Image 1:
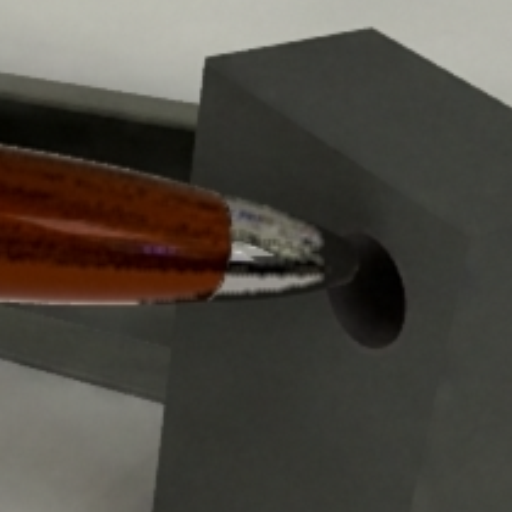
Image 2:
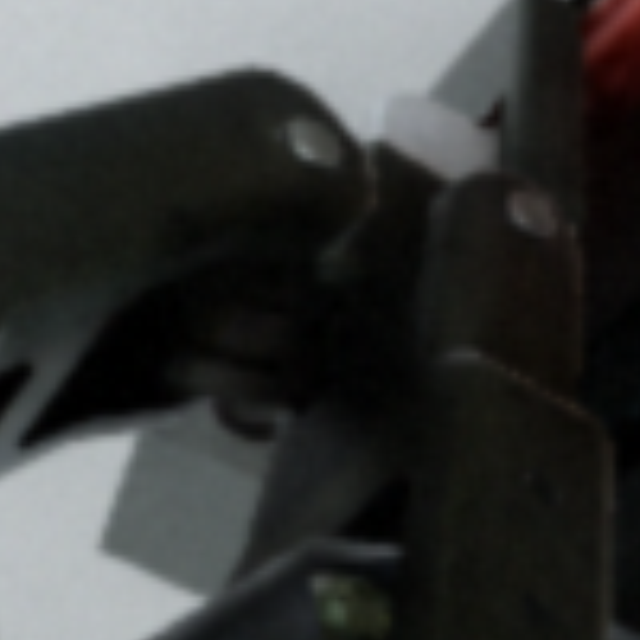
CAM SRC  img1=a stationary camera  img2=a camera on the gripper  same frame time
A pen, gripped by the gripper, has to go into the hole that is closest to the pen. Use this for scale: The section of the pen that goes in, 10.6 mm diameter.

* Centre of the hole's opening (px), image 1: (364, 290)
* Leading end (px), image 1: (350, 262)
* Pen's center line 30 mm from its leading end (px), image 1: (50, 229)
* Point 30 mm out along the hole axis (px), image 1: (106, 372)
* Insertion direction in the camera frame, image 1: [0.76, -0.23, 0.61]
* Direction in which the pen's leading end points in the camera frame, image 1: [0.87, 0.09, 0.49]
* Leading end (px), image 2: (244, 411)
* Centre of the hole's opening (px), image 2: (253, 412)
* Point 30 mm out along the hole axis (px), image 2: (321, 244)
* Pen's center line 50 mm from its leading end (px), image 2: (452, 218)
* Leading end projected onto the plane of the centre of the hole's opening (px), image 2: (238, 428)
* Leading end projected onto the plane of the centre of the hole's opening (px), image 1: (376, 255)
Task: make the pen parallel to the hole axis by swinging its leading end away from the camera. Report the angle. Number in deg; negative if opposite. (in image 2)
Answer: -13.6
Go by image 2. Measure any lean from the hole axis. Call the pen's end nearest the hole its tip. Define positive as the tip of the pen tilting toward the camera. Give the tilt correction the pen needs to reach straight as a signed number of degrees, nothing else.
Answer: 13.6
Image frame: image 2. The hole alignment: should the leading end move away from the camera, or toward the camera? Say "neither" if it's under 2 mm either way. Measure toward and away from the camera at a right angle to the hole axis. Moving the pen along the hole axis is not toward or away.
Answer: Away
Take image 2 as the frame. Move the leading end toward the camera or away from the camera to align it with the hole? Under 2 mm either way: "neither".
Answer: Away
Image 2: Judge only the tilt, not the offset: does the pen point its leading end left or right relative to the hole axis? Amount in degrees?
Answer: Left, 15.6 degrees
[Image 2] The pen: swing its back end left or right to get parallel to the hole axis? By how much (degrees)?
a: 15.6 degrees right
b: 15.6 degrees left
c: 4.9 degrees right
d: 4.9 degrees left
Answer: b
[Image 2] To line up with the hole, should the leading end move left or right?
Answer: Right
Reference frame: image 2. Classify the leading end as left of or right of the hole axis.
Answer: Left
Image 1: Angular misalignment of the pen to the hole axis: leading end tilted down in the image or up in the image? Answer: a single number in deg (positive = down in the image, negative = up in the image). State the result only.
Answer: 19.8
